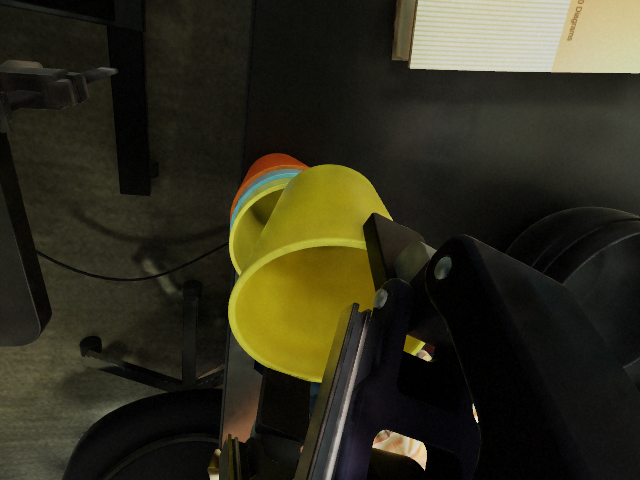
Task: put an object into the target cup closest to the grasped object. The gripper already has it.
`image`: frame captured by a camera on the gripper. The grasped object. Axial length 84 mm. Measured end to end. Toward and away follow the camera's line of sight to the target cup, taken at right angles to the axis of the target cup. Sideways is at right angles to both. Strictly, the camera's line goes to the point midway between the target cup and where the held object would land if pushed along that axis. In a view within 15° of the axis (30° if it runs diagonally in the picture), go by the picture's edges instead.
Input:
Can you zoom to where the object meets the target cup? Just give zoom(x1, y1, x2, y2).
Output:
zoom(210, 0, 570, 360)
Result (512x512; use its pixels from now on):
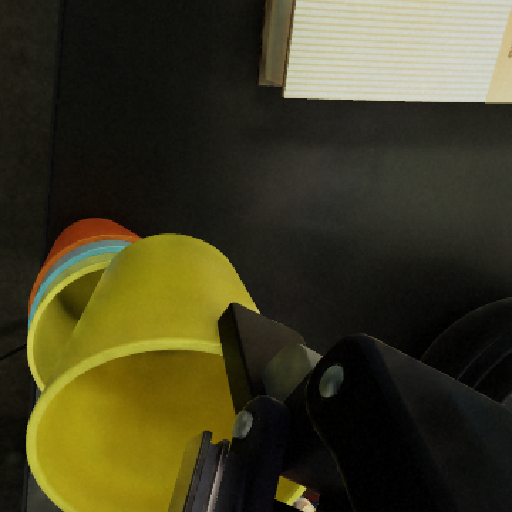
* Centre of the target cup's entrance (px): (121, 349)
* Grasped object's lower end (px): (169, 297)
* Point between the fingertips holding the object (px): (174, 406)
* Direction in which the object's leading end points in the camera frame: [0.01, -0.59, 0.81]
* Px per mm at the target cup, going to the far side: 2.1
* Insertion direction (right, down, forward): [-0.19, -0.44, 0.88]
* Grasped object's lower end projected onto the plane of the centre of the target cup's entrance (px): (164, 289)
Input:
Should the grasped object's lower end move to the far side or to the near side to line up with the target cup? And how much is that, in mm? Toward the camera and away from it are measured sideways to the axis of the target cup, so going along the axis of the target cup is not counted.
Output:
18.0 mm to the far side
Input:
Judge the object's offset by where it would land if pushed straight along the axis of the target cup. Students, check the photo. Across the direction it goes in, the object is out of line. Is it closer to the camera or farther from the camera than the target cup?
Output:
Closer
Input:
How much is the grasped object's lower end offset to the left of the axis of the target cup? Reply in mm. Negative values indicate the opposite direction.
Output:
-26.5
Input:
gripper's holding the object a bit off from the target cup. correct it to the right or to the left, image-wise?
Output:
to the left
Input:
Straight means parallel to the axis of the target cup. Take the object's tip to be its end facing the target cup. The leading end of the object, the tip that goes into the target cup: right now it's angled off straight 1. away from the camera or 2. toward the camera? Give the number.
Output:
2
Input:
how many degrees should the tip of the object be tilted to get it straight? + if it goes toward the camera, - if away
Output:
-5°
